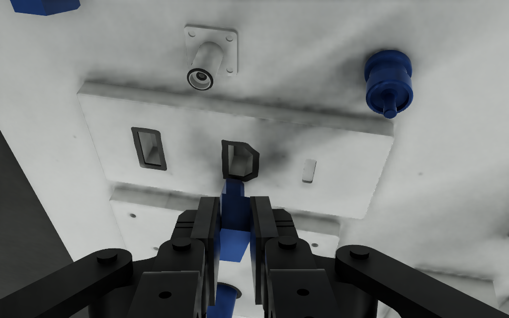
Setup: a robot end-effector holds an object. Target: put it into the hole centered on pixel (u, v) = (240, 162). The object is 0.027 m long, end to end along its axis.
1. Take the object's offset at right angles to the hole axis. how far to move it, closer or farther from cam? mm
closer, 16 mm

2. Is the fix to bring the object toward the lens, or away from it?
Toward the lens, 16 mm.

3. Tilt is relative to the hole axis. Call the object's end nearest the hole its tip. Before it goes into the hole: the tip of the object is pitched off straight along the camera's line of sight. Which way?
Away from the lens

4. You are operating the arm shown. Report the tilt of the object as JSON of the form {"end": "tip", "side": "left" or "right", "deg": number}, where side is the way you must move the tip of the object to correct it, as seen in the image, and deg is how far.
{"end": "tip", "side": "right", "deg": 11}
